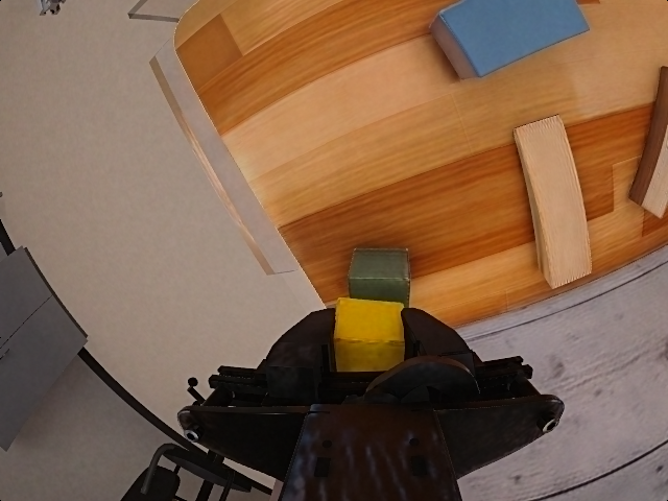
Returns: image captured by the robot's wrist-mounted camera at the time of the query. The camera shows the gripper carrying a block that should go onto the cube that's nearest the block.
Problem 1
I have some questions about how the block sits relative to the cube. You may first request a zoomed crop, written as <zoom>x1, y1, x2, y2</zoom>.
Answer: <zoom>270, 200, 470, 400</zoom>
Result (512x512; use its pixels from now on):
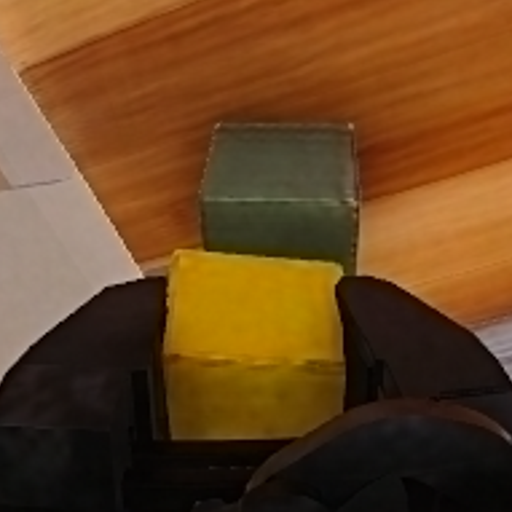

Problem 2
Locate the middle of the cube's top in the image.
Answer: [279, 262]

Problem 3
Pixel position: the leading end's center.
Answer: [248, 322]

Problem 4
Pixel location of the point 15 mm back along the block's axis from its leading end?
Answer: [249, 376]

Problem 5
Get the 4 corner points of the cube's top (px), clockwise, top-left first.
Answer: [195, 199], [361, 200], [353, 316], [207, 313]

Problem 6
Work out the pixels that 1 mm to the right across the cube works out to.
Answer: 5.2

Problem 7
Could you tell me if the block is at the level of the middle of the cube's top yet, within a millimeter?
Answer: no

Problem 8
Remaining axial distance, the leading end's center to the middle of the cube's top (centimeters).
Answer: 1.60 cm

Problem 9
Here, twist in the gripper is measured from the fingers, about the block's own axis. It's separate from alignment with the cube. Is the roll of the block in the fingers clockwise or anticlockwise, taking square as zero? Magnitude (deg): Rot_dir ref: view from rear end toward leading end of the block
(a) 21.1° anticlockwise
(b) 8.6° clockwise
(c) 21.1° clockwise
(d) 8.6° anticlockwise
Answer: b

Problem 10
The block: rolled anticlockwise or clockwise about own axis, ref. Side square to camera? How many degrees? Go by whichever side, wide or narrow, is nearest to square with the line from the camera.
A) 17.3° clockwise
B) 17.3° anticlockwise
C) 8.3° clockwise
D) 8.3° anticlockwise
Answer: C

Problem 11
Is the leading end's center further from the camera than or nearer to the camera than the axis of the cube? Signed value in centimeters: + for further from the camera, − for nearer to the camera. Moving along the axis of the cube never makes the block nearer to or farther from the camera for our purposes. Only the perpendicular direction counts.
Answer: 0.10

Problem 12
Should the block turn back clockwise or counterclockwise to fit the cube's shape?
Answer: counterclockwise

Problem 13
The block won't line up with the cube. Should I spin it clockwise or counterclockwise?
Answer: Spin it 8.5° counterclockwise.

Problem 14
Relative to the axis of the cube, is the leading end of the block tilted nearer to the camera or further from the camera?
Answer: further

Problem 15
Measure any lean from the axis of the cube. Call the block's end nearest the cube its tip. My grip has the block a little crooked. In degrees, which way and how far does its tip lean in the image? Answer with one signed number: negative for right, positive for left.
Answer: 5.2°

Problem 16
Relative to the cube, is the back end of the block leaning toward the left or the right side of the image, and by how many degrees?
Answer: Toward the right side, 5.2 degrees

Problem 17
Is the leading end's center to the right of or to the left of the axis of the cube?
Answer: left

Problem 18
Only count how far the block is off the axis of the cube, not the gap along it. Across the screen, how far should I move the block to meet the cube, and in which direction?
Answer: 4.7 mm to the right
